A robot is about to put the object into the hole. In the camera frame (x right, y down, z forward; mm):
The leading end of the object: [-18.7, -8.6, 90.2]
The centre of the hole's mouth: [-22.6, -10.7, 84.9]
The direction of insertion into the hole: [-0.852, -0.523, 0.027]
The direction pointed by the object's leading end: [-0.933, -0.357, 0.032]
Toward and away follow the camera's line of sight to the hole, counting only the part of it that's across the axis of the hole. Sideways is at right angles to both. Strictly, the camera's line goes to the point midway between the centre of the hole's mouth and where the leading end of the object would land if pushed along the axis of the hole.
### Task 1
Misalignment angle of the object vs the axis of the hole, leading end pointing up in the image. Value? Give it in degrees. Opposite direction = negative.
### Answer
-11
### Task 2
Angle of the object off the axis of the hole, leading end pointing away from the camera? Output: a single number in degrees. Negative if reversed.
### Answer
1
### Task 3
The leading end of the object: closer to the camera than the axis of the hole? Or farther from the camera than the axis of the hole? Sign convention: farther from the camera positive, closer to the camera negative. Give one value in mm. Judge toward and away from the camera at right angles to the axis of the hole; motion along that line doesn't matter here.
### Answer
5
